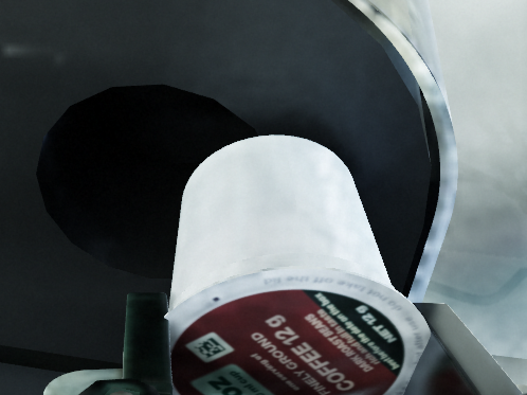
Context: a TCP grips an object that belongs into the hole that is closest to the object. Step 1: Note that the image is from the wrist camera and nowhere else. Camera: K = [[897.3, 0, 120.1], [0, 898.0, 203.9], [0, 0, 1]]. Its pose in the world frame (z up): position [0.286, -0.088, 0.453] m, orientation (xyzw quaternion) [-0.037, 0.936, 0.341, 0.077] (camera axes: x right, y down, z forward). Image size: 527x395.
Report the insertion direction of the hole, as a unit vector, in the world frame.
[0.00, 0.00, -1.00]

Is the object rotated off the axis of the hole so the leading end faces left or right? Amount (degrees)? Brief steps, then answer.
Leading end at (266, 195)
30 mm back along its center line: (278, 301)
If it were straight, that would be at (259, 294)
The difference has a component of 20.6 px right
At about 5.33 px/mm, that's 20.6 / 5.33 = 3.9 mm
Its back end leans asin(3.9 / 30) = 7° that way, so its leading end points left
Answer: left, 7°

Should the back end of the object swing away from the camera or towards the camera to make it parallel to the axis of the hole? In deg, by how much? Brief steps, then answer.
If it were straight, the object would be seen about 39° from end-on
It's seen about 43° from end-on
Its back end leans 43 - 39 = 4° away from the camera, so its leading end points towards the camera
Answer: towards, 4°

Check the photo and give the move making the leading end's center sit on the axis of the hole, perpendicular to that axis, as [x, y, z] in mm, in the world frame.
[24.4, 6.4, 0.0]

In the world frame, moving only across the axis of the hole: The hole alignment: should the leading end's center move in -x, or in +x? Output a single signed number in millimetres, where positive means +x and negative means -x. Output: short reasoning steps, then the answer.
Move right ≈ -24.2 mm, along [-1.00, 0.04, 0.00]
Move away from the camera ≈ 7.3 mm, along [0.04, 1.00, 0.00]
x: -24.2 × -1.0 + 7.3 × 0.04 = 24.5 mm
Answer: 24.5

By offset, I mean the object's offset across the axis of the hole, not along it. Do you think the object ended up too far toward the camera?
Yes
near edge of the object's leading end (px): (280, 130)
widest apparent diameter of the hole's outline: 245 px
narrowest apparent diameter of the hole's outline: 189 px
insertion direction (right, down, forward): [0.17, -0.63, 0.76]
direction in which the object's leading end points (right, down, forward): [0.04, -0.68, 0.73]
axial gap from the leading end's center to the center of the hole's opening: 5.6 mm
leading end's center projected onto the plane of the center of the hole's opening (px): (267, 179)
